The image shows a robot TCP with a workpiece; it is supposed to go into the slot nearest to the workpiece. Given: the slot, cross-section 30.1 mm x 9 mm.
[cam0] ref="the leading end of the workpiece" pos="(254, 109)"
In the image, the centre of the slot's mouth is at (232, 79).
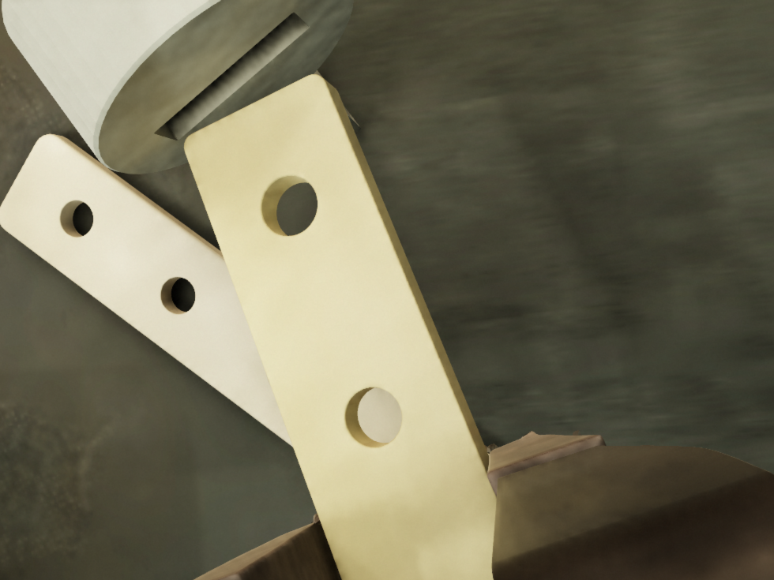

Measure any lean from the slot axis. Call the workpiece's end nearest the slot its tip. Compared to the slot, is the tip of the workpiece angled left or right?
Right.
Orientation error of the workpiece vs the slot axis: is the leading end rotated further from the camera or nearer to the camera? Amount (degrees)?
6° further
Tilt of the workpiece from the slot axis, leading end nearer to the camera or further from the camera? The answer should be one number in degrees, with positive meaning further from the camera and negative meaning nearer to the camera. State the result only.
6
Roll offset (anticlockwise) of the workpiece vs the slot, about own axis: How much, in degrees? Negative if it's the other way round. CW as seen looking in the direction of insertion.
2
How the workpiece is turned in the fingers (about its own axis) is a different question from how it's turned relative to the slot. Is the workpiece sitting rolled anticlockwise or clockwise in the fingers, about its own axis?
Anticlockwise
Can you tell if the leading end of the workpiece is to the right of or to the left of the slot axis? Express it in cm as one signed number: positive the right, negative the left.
0.01
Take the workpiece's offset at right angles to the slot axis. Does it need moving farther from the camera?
No.
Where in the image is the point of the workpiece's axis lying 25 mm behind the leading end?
(306, 242)
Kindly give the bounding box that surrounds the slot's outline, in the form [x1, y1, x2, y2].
[153, 11, 310, 140]
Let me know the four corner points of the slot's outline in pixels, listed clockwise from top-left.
(153, 133), (293, 11), (310, 27), (177, 140)
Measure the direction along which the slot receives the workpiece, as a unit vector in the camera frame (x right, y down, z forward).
[-0.59, -0.80, 0.06]
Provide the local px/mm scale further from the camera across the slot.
2.4
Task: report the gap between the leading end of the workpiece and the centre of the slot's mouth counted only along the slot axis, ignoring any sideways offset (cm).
0.48
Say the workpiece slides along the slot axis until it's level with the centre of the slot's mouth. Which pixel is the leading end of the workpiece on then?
(238, 87)
